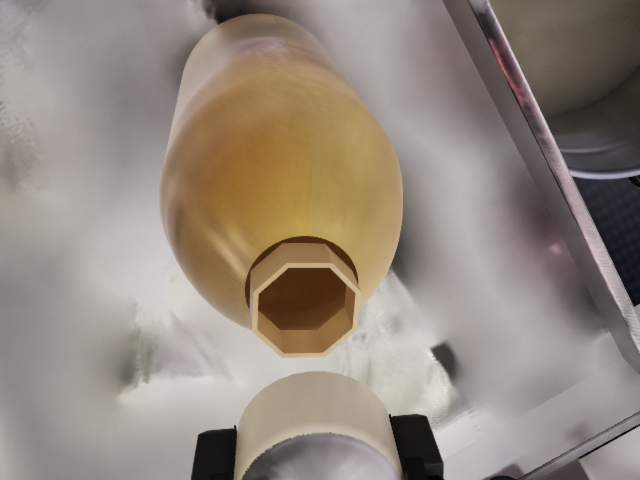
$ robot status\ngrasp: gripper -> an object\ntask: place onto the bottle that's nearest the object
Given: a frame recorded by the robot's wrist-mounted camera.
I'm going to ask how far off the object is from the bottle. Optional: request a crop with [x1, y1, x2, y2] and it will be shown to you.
[140, 110, 510, 480]
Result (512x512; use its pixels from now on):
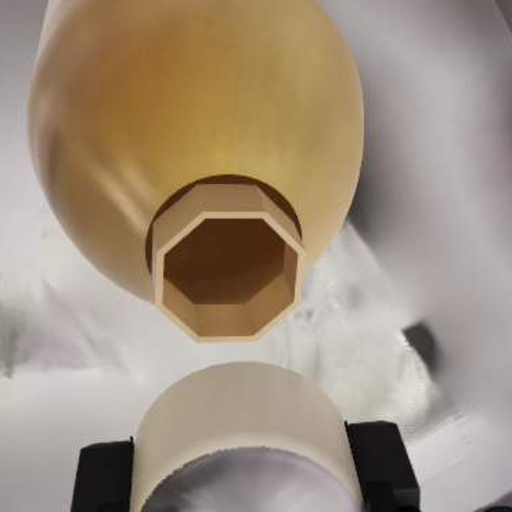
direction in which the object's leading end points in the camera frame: [-0.05, -0.34, 0.94]
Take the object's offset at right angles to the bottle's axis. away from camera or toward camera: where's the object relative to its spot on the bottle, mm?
away from camera, 14 mm
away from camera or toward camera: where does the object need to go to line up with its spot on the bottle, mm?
toward camera, 14 mm
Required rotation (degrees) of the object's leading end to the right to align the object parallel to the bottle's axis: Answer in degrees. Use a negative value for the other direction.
-4
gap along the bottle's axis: 34 mm
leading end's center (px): (241, 451)
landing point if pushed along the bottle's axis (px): (219, 344)
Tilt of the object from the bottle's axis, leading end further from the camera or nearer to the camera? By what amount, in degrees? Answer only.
further, 5°
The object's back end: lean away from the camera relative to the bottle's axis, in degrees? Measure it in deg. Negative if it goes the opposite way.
-5
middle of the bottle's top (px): (230, 278)
